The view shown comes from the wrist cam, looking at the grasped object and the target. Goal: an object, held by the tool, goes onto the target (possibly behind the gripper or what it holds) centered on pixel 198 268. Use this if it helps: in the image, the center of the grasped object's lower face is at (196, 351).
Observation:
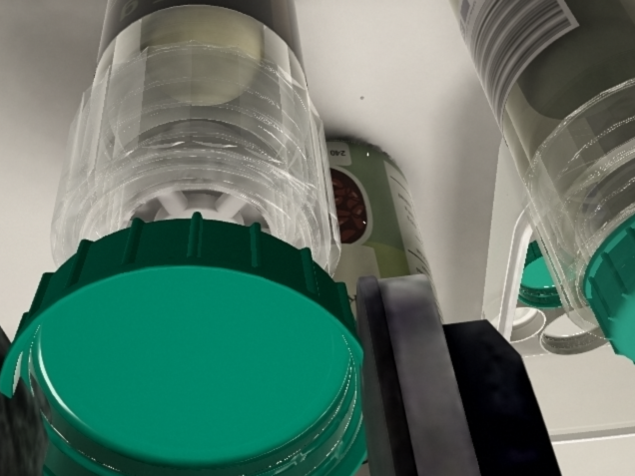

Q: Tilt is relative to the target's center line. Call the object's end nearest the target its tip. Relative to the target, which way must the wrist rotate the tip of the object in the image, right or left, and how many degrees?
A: Left, 2 degrees

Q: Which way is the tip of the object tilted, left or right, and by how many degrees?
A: Right, 2 degrees

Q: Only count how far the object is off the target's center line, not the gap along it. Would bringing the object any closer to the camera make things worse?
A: Yes

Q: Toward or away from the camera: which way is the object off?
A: Toward the camera

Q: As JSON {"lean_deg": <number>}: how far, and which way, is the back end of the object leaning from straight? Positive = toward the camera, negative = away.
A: {"lean_deg": 14}
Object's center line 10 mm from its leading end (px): (192, 413)
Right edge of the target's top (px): (313, 270)
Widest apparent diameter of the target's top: 233 px
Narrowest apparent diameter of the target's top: 155 px
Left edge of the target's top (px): (78, 266)
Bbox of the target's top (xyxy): [80, 181, 313, 336]
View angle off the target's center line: 48 degrees
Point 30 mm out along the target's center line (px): (195, 433)
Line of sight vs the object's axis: 41 degrees

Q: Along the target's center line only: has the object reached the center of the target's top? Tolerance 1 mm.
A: No
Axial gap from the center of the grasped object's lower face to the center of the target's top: 28.6 mm
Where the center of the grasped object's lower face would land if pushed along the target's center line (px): (199, 188)
